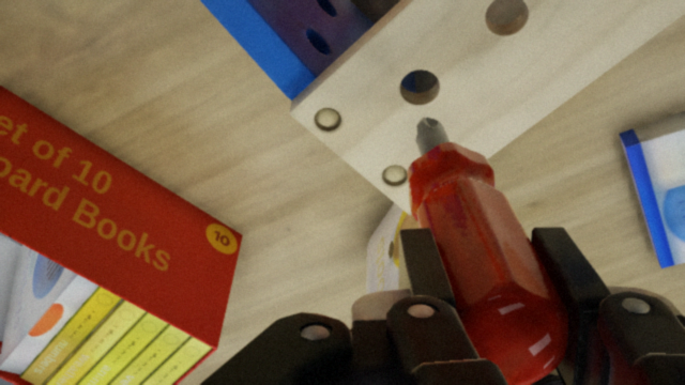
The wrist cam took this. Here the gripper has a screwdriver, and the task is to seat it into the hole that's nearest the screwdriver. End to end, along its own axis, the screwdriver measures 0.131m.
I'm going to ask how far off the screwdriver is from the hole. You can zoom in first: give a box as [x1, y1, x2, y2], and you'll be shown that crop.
[320, 30, 500, 210]
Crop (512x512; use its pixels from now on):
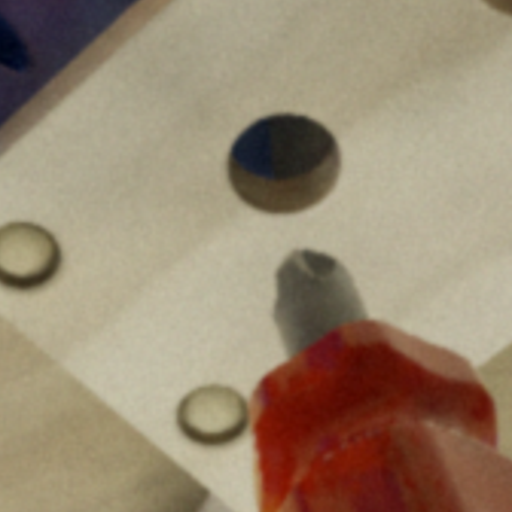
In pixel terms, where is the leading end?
x=299, y=263
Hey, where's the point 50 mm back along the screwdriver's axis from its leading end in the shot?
x=361, y=424
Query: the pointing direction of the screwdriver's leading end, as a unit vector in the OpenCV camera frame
[-0.02, -0.41, 0.91]
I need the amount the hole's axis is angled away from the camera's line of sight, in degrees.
29°
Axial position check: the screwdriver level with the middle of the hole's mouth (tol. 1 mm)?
no
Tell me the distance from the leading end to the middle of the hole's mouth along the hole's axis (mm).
22 mm
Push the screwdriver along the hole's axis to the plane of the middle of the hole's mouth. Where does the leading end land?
x=291, y=177
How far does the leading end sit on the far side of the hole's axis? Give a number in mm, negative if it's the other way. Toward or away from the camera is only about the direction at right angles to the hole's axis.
+2
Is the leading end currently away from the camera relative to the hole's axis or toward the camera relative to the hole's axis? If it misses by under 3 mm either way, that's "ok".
ok
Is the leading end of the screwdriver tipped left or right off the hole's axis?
left
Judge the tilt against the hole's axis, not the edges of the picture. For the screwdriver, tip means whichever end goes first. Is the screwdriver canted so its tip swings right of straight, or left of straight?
Left
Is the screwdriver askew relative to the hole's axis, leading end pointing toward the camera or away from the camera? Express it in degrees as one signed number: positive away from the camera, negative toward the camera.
+12
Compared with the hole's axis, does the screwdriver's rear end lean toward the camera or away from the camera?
toward
